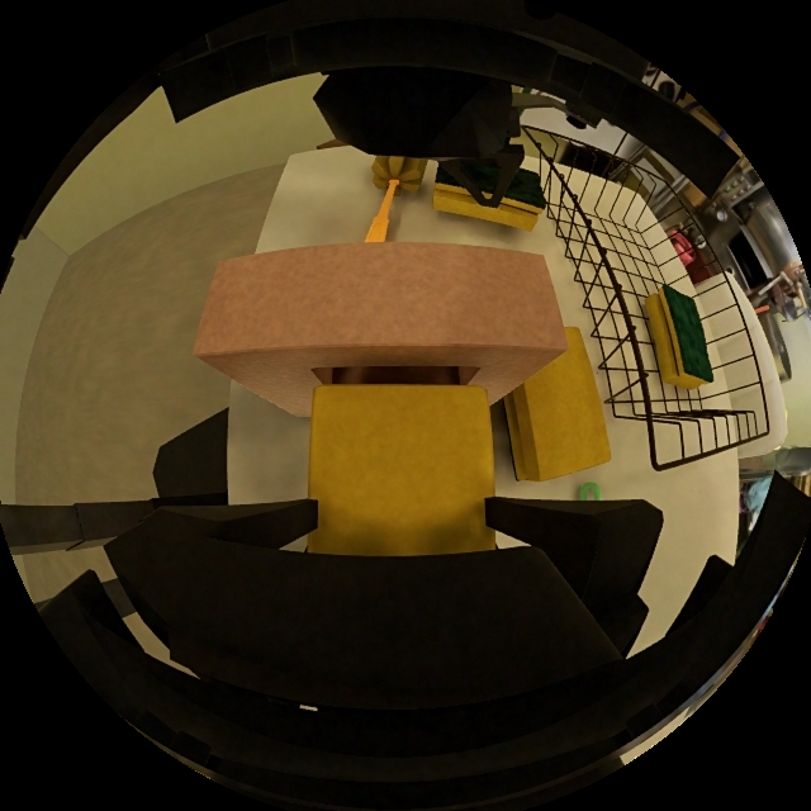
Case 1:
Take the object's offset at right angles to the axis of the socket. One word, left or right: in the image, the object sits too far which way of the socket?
right

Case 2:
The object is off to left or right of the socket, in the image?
Right

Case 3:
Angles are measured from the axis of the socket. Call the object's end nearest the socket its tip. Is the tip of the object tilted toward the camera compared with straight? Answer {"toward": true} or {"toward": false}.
{"toward": false}
